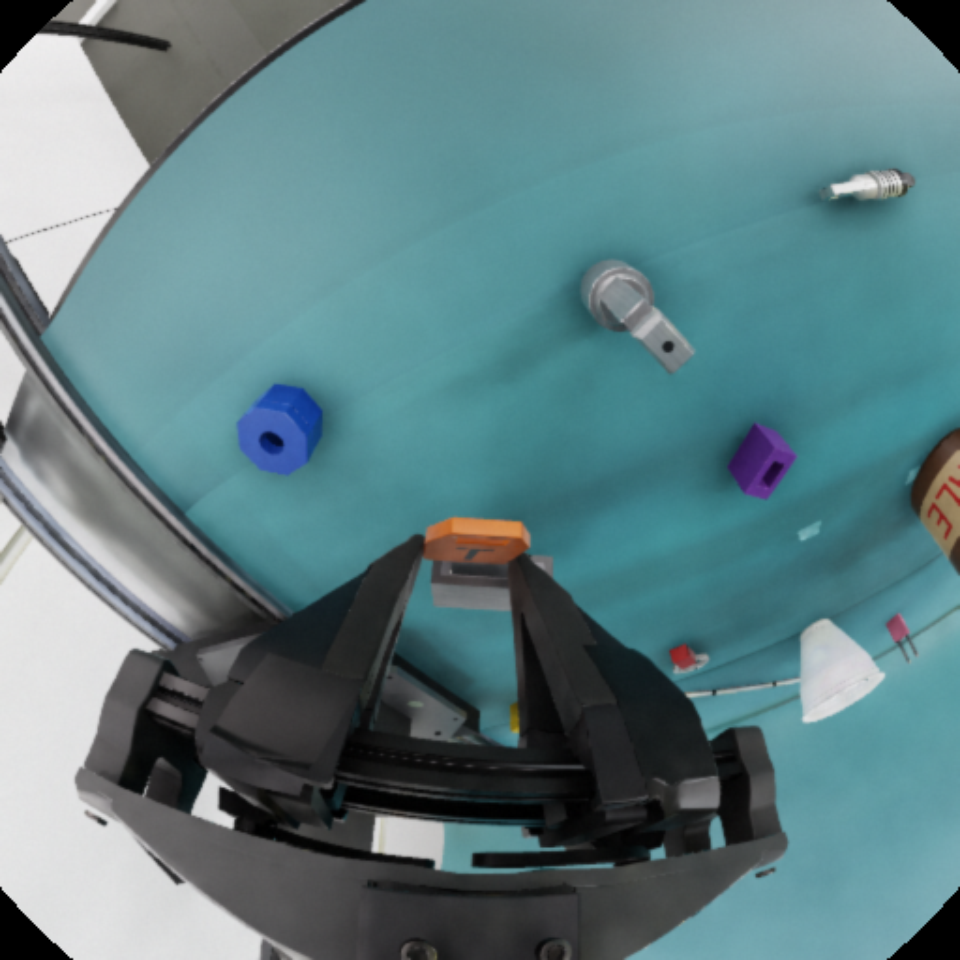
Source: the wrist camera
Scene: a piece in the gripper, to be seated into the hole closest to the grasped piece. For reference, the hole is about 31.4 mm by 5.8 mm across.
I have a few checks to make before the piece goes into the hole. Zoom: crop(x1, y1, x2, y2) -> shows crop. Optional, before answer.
crop(300, 410, 550, 660)
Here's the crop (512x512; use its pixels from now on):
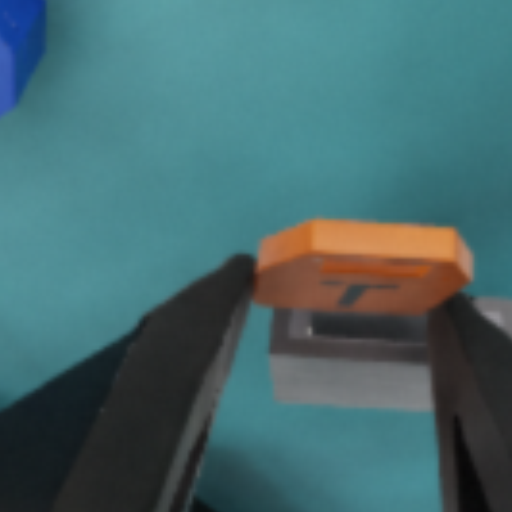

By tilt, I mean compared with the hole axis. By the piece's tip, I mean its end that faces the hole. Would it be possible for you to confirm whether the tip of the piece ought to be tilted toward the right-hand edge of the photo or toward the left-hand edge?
It ought to be tilted toward the right-hand edge.

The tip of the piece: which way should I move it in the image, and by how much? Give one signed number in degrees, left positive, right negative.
-6°

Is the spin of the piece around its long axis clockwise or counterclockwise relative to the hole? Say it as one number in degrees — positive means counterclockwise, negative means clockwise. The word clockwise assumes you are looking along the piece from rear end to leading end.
2

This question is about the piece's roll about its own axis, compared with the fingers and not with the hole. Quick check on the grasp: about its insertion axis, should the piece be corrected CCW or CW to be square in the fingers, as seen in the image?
CW

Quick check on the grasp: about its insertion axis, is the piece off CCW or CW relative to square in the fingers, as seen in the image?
CCW

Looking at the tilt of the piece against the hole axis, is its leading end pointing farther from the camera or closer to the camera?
Farther

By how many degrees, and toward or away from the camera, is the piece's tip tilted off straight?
7 degrees, away from the camera.
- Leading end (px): (338, 299)
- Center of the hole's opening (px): (397, 325)
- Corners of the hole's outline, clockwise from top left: (311, 305), (482, 315), (482, 345), (309, 335)
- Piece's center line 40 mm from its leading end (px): (374, 252)
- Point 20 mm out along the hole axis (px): (410, 292)
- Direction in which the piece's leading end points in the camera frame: [-0.15, 0.32, 0.93]
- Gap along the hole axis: 4.6 mm
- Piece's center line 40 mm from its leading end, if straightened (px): (351, 211)
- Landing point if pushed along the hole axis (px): (337, 306)
